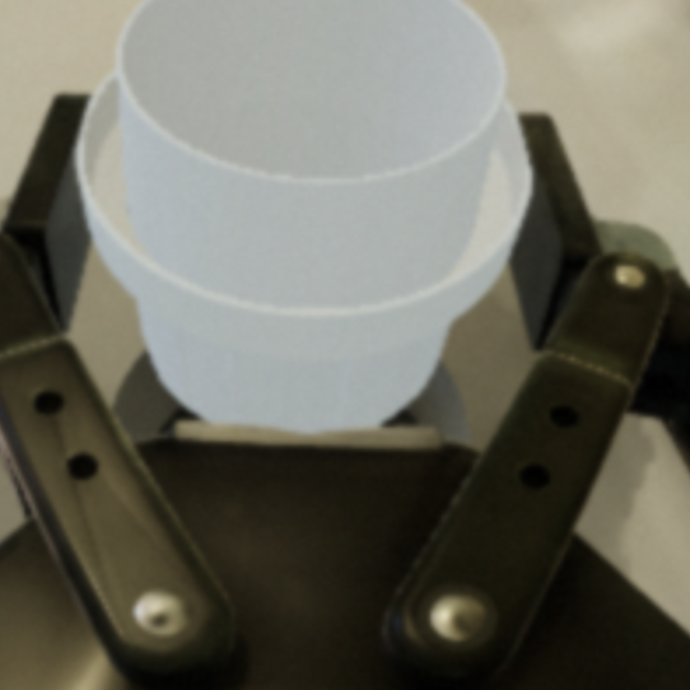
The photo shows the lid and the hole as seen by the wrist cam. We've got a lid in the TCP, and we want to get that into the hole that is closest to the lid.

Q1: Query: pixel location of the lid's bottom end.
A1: [292, 320]
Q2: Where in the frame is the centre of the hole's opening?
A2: [287, 437]
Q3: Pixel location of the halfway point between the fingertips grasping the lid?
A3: [304, 123]
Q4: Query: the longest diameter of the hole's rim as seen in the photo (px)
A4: 364
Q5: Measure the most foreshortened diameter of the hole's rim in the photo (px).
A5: 321
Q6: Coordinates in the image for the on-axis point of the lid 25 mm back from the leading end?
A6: [299, 233]
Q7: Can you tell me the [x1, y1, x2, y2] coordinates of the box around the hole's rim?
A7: [106, 288, 468, 610]
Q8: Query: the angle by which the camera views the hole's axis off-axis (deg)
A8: 24
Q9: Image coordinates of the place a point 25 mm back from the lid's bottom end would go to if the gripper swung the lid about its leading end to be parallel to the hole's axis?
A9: [289, 245]
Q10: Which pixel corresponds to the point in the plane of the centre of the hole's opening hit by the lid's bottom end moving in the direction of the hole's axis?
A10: [293, 333]
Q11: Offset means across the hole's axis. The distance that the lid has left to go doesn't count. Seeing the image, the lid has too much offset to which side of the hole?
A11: The right
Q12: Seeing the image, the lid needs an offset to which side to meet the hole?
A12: The left
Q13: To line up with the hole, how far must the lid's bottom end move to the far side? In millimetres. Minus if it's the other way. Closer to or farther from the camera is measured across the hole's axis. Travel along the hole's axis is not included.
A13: -23
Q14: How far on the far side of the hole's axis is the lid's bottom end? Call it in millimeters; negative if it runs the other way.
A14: 23
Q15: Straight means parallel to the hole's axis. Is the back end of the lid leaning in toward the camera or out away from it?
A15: away
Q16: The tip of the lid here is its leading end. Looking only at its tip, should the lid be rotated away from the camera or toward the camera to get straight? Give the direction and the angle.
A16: Away from the camera, 6°
